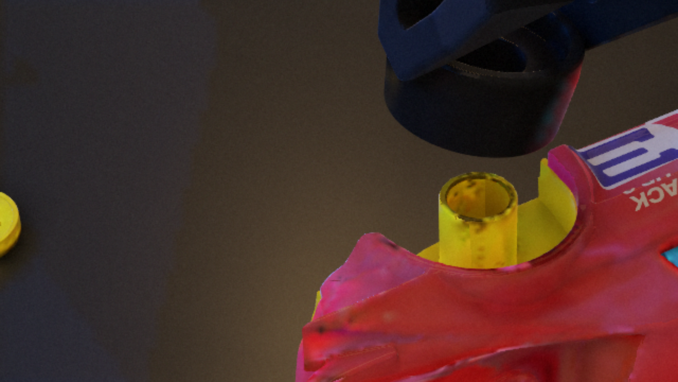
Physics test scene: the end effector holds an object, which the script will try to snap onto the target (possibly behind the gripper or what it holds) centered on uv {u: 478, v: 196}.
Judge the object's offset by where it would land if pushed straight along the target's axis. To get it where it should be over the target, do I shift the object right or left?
right
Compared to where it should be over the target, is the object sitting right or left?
left
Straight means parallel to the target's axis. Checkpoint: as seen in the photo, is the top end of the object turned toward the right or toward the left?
right
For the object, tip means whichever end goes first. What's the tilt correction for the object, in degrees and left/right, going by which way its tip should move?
11° right
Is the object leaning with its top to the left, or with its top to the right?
Top to the right
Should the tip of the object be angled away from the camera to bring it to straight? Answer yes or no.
yes
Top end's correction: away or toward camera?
toward
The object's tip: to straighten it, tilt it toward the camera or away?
Away, by 6°.
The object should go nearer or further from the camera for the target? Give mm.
Nearer, 2.8 mm.
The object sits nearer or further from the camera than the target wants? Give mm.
Further, 2.8 mm.
